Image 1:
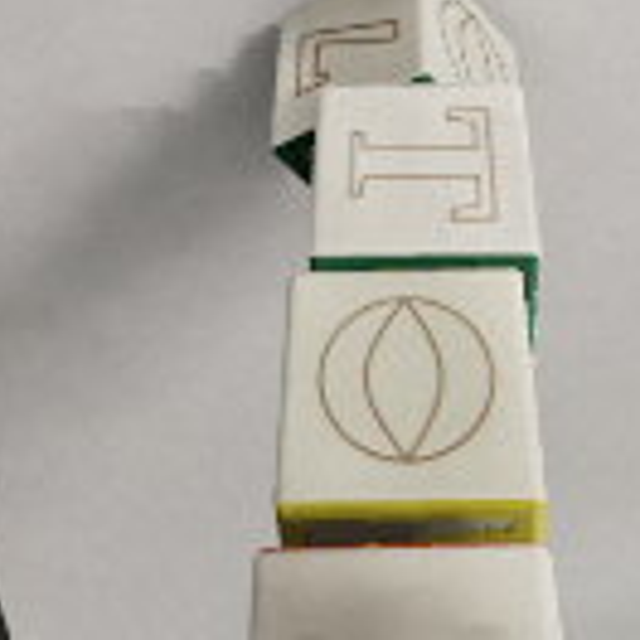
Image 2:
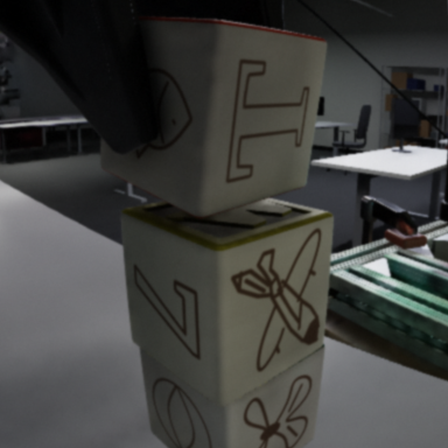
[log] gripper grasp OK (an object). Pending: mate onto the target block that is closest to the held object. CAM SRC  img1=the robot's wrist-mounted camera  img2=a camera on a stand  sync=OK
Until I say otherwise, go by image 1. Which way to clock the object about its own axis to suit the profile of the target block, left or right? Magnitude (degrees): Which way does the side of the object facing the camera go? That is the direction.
Right, 5°

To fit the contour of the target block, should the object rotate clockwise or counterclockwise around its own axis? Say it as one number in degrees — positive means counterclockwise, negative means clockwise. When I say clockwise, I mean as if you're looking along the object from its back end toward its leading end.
-5

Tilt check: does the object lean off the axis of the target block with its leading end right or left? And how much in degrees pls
Right, 1°

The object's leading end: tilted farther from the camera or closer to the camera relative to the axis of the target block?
Closer

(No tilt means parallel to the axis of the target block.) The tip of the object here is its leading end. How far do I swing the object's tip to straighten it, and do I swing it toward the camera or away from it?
9°, away from the camera

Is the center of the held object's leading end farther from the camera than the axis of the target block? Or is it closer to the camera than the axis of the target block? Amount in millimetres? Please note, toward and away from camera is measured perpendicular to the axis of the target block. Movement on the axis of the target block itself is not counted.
Closer, 7.4 mm

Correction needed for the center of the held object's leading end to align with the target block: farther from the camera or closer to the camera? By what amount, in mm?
Farther, 7.4 mm
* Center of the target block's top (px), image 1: (412, 575)
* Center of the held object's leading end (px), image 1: (414, 588)
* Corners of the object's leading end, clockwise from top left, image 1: (251, 544), (549, 535), (560, 628), (301, 633)
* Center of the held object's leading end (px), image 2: (202, 178)
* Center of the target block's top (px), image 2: (226, 210)
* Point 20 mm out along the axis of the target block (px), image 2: (226, 103)
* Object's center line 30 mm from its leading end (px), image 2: (218, 25)
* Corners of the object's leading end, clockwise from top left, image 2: (97, 169), (204, 151), (307, 188), (200, 223)
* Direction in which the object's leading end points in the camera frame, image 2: [-0.12, 0.94, 0.32]
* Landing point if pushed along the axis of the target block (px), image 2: (202, 203)
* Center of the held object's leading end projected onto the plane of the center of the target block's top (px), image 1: (413, 541)
